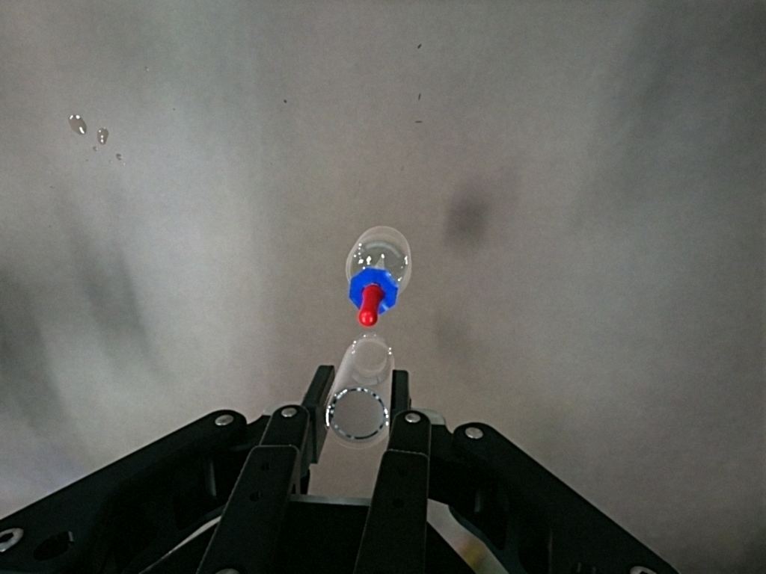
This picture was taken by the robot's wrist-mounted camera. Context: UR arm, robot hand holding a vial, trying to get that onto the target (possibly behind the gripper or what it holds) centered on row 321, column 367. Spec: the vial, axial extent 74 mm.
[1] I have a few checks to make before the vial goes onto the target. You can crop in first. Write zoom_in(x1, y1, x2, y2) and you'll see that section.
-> zoom_in(310, 290, 420, 400)
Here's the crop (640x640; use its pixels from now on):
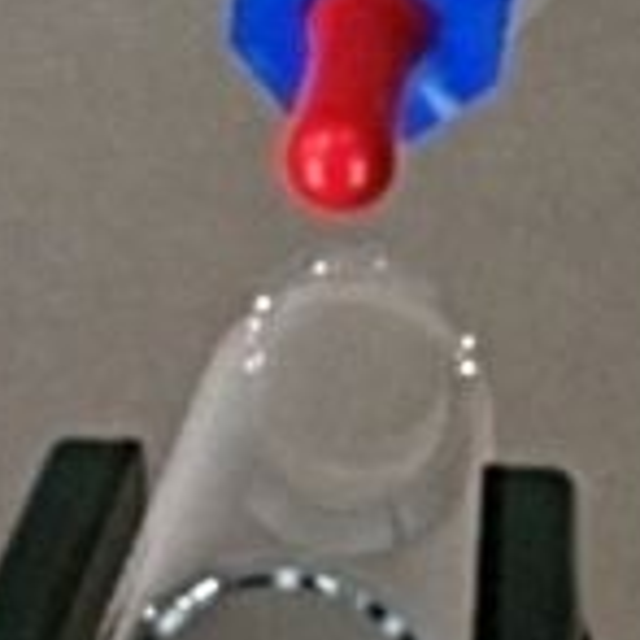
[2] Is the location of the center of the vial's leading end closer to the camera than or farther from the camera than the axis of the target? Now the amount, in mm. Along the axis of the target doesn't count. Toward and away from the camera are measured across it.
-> 4 mm farther
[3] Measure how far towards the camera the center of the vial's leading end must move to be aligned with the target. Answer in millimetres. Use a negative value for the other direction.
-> +4
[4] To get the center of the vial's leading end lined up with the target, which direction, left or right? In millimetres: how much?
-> 6 mm left
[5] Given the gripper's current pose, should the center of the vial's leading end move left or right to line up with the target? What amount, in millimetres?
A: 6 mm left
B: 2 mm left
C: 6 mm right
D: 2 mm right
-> A
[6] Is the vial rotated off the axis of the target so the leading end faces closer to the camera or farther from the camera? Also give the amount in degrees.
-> 13° farther
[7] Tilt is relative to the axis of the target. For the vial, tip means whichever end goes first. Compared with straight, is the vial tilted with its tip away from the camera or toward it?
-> It's tilted with its tip away from the camera.
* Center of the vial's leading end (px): (359, 353)
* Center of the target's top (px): (334, 181)
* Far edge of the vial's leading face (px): (335, 461)
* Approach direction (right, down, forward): [0.07, -0.39, 0.92]
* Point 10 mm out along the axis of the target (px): (324, 226)
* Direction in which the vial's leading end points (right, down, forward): [0.04, -0.17, 0.98]
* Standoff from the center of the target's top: 27 mm
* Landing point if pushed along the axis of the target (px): (383, 220)
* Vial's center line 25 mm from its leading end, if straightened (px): (330, 509)
